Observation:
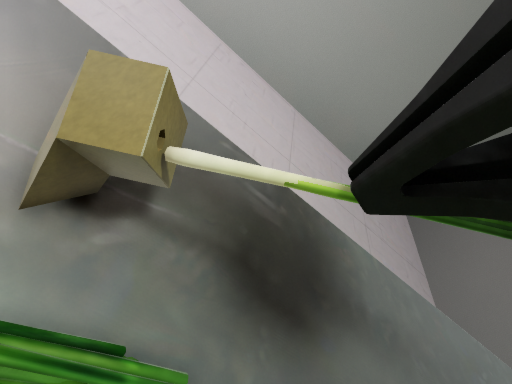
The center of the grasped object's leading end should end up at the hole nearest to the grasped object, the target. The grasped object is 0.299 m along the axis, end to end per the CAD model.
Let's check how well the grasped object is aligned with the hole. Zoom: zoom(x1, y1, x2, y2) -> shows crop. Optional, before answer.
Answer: zoom(120, 100, 250, 230)
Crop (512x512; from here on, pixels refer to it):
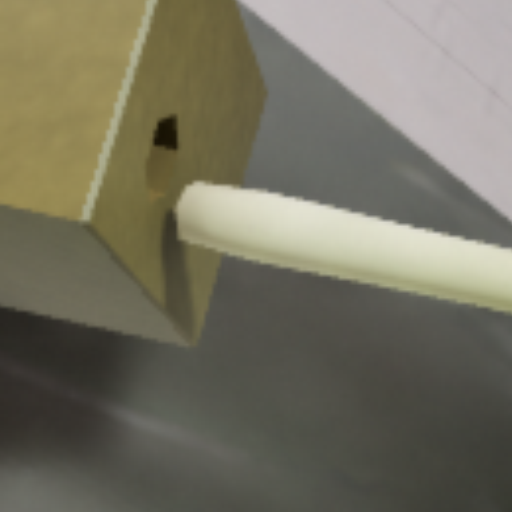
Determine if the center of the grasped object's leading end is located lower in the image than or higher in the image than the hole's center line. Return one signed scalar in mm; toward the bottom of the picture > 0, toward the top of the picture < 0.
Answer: +4.2
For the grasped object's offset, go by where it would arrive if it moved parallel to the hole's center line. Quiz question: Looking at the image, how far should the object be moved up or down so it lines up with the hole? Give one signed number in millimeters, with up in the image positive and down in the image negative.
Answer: +4.2 mm
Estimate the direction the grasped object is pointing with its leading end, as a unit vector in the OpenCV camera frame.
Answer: [-0.98, -0.21, 0.00]
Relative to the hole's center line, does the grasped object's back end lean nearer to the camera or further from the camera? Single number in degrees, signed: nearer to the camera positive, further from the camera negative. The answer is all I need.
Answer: +1
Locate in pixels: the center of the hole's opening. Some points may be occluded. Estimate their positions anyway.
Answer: (162, 158)
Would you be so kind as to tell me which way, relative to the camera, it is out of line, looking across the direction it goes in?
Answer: Away from the camera
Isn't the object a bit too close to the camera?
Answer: No
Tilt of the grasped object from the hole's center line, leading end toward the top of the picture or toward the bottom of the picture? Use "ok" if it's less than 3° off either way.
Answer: ok
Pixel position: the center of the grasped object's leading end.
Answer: (175, 207)
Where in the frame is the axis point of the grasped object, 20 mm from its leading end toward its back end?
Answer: (381, 252)
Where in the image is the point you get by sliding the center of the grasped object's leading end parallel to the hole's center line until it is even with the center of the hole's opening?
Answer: (164, 205)
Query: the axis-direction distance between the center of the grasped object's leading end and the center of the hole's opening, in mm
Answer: 1.0 mm
